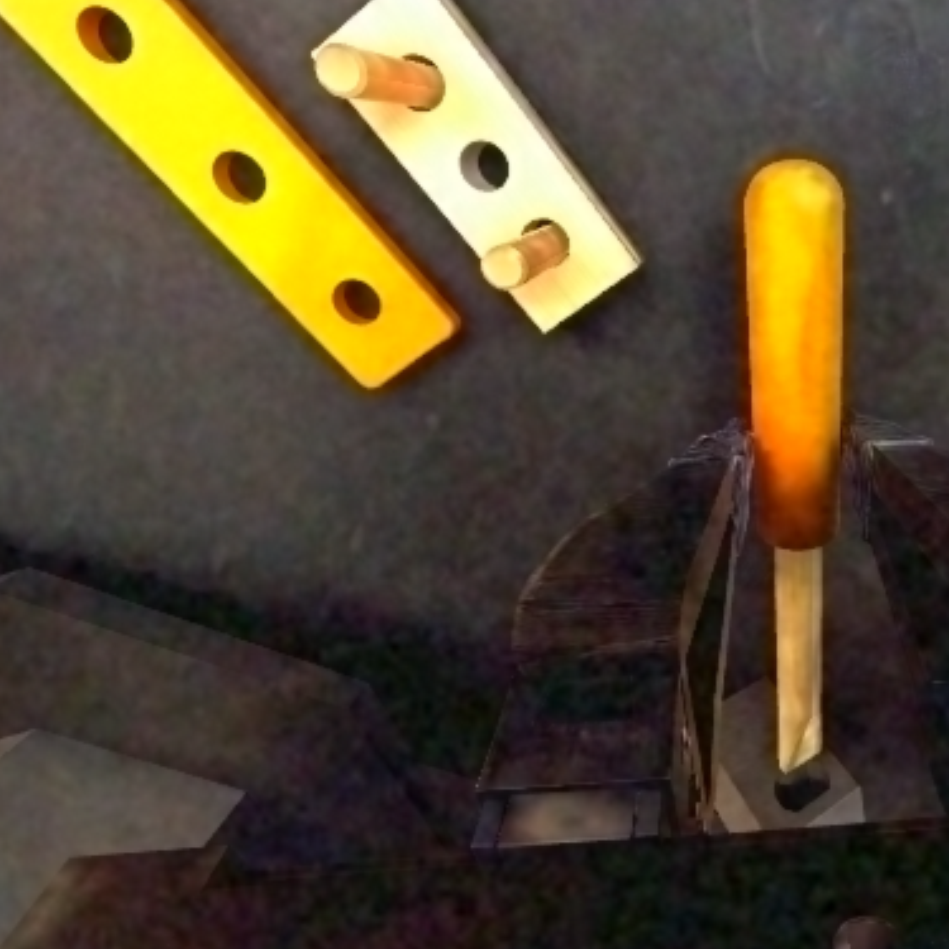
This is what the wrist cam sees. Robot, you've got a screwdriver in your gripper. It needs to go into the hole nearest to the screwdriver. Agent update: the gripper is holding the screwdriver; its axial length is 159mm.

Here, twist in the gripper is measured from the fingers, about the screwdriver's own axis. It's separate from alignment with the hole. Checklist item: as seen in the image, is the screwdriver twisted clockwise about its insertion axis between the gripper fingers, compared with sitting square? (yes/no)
No

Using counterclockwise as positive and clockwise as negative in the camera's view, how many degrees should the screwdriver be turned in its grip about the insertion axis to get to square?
-31°

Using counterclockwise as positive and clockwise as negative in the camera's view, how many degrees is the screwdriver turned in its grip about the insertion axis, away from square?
+31°

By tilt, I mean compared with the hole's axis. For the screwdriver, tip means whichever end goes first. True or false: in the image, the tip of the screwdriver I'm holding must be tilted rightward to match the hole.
True

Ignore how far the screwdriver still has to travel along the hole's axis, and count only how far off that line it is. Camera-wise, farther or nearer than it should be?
Farther
